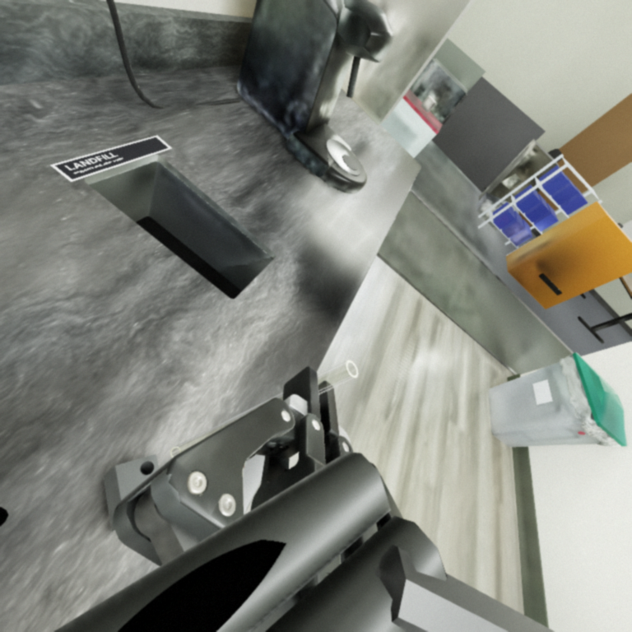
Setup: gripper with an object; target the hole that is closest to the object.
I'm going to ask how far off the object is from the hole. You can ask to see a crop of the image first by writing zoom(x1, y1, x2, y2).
zoom(140, 390, 240, 490)
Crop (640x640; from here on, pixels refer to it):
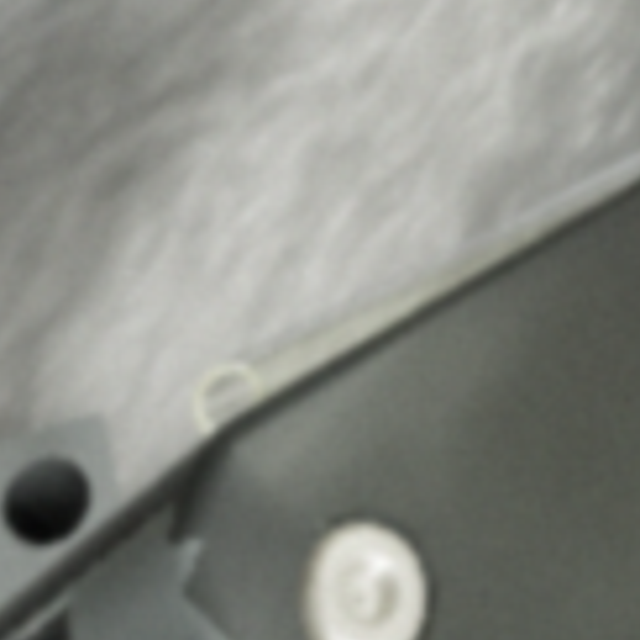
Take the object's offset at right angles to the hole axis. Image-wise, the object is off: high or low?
High
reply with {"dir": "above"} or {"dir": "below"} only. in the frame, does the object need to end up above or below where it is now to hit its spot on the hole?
{"dir": "below"}
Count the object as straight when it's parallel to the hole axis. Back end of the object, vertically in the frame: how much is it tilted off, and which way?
9°, down
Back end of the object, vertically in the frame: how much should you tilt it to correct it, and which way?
9°, up
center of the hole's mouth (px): (47, 500)
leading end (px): (228, 401)
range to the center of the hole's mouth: 34.7 cm
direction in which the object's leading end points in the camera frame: [-0.71, 0.46, 0.53]
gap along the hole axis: 35.2 mm
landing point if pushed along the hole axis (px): (118, 496)
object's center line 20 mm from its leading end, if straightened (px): (296, 342)
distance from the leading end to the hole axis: 10.0 mm
